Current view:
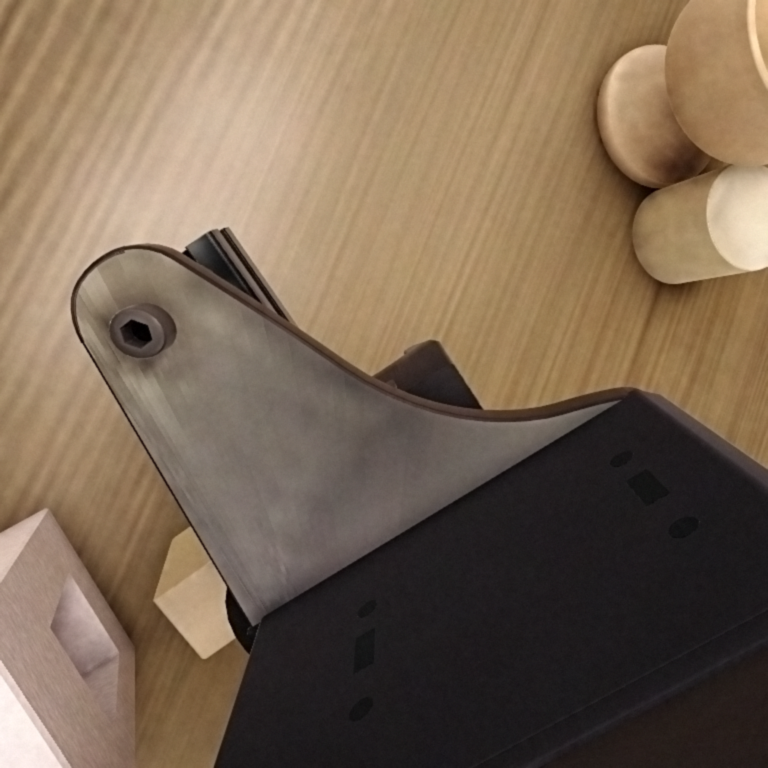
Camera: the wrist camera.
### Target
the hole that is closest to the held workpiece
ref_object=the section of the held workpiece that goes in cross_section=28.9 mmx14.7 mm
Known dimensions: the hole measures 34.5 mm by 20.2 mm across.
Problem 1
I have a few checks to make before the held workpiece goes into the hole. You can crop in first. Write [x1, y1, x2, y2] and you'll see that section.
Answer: [0, 448, 320, 768]
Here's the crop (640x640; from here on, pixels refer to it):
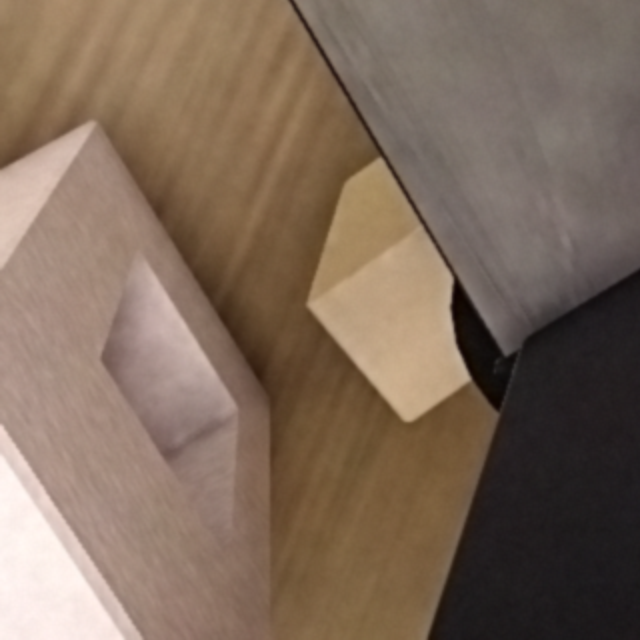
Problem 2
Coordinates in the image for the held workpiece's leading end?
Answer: [371, 294]
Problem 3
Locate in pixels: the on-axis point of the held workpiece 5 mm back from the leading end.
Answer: [414, 264]
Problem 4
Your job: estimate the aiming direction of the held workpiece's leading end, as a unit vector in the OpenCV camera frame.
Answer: [-0.82, 0.57, -0.04]
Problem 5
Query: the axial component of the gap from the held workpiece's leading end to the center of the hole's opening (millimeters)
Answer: 18.3
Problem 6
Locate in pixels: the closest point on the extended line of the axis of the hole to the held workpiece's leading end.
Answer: [359, 276]
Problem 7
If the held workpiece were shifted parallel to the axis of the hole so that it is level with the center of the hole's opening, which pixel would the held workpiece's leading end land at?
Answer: [194, 403]
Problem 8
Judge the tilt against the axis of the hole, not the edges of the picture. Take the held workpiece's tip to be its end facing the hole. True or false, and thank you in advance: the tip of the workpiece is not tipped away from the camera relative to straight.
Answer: False
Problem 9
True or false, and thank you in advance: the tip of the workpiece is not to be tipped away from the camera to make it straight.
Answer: True
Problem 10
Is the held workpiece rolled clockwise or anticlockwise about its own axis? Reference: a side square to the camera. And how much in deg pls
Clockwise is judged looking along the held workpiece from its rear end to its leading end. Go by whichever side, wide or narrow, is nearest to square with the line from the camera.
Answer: 18 degrees anticlockwise
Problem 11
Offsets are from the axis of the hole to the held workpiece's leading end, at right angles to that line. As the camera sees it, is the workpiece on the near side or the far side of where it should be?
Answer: the far side
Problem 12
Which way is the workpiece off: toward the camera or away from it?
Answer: Away from the camera, 2.5 mm.
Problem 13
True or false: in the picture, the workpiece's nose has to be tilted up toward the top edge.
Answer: True
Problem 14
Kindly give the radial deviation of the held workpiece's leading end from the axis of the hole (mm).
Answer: 3.3
